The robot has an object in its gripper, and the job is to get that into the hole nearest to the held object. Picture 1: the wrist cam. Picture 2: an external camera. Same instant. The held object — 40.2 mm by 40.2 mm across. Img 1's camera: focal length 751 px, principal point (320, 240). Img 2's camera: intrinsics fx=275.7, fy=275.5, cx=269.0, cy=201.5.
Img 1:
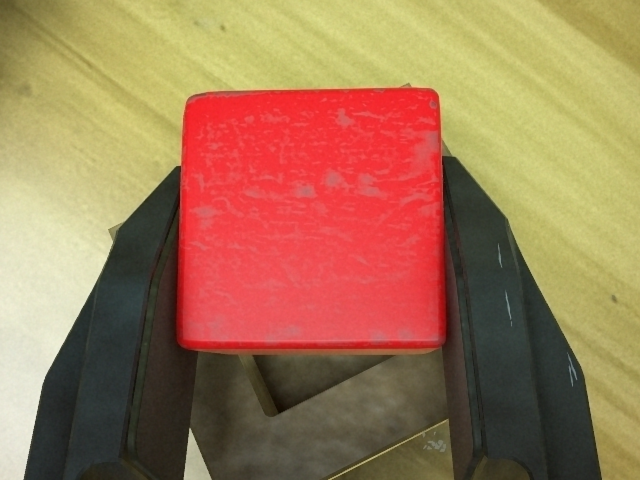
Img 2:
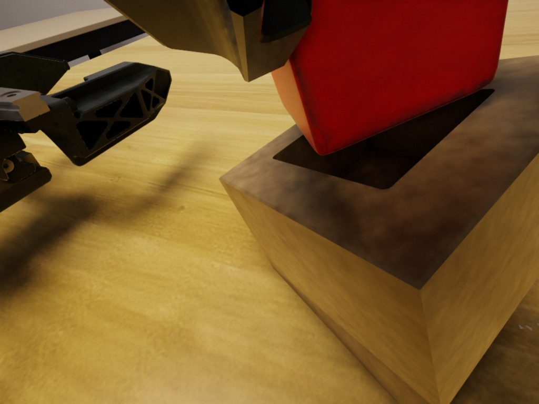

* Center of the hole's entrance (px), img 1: (315, 284)
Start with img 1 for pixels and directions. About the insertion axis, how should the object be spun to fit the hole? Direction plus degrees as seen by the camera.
CCW 26°
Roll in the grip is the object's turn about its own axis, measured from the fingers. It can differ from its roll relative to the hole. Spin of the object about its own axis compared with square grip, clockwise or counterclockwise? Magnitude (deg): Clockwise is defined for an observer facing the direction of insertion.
1 deg clockwise
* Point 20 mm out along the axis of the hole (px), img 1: (304, 260)
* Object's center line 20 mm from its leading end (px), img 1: (318, 237)
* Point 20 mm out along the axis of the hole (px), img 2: (350, 51)
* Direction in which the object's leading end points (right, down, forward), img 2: [0.35, 0.71, 0.61]
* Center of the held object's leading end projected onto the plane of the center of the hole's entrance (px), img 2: (369, 119)
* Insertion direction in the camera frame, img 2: [0.39, 0.76, 0.52]
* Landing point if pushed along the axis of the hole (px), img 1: (328, 262)
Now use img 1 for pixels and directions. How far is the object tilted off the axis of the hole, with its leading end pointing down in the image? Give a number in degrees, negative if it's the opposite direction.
-6
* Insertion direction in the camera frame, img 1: [0.10, 0.27, 0.96]
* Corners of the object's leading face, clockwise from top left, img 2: (281, 104), (395, 53), (499, 85), (320, 161)
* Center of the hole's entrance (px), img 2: (368, 128)
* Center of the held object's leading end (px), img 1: (325, 254)
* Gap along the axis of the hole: 7 mm
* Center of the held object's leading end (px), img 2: (365, 97)
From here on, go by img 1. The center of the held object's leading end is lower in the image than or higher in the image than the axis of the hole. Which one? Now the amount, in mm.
5 mm higher
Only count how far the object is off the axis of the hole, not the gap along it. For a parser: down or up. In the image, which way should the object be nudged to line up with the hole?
down
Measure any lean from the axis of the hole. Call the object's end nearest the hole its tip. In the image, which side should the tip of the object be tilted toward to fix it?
Right
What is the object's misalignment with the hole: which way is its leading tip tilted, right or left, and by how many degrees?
Left, 2 degrees
